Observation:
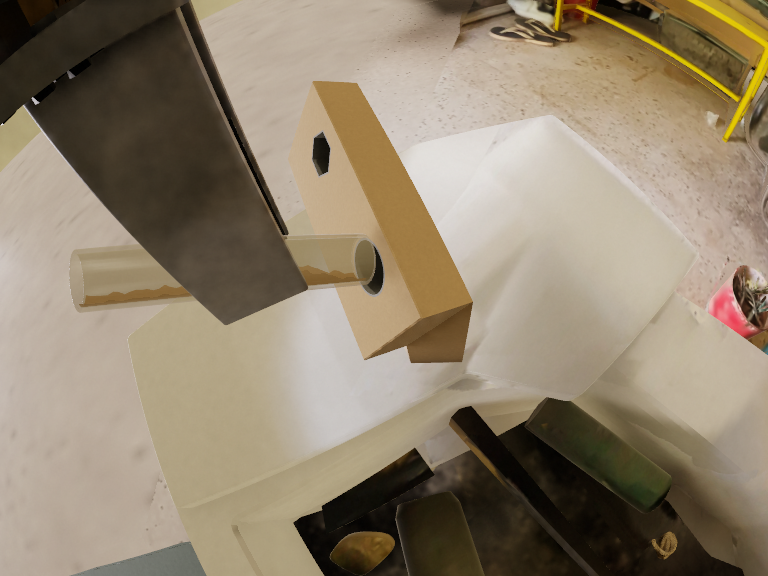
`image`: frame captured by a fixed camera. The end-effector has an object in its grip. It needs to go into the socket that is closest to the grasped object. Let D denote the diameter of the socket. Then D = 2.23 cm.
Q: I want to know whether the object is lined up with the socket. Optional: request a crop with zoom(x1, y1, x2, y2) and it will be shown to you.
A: zoom(270, 180, 440, 350)
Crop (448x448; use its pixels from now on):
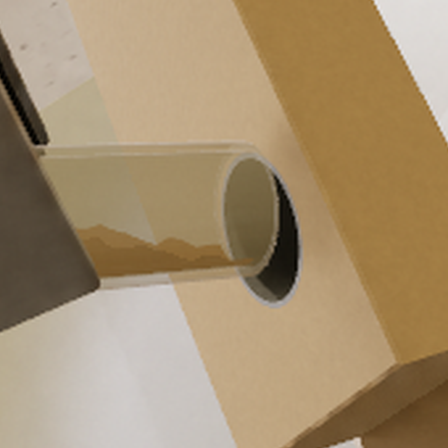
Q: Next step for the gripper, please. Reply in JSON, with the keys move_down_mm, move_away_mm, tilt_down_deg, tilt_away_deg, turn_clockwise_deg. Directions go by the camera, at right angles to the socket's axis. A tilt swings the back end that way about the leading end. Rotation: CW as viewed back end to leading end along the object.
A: {"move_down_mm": 3.6, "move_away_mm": 8.9, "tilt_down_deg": 7, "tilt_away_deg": 1, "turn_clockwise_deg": 0}
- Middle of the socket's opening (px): [259, 230]
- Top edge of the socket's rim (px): [244, 159]
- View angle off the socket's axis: 61°
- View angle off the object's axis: 61°
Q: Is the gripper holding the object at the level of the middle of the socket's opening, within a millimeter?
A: No
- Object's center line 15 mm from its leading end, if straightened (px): [148, 228]
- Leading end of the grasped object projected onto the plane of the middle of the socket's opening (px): [283, 201]
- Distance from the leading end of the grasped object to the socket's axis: 10 mm
